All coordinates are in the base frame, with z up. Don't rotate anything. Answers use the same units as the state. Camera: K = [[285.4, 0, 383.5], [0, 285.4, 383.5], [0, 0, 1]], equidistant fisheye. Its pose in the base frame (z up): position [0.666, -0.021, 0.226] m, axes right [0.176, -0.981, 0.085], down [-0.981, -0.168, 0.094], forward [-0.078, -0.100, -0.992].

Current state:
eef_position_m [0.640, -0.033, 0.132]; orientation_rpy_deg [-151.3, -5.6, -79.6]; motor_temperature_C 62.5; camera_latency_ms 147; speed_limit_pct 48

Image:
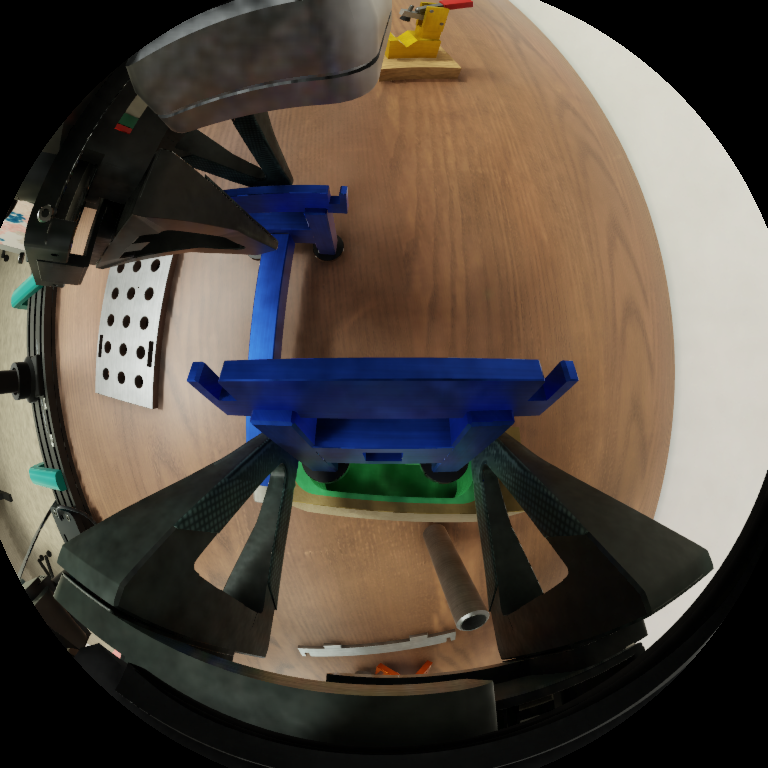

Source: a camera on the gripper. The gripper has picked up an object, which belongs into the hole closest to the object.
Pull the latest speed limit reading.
48%
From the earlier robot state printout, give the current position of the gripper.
[0.640, -0.033, 0.132]
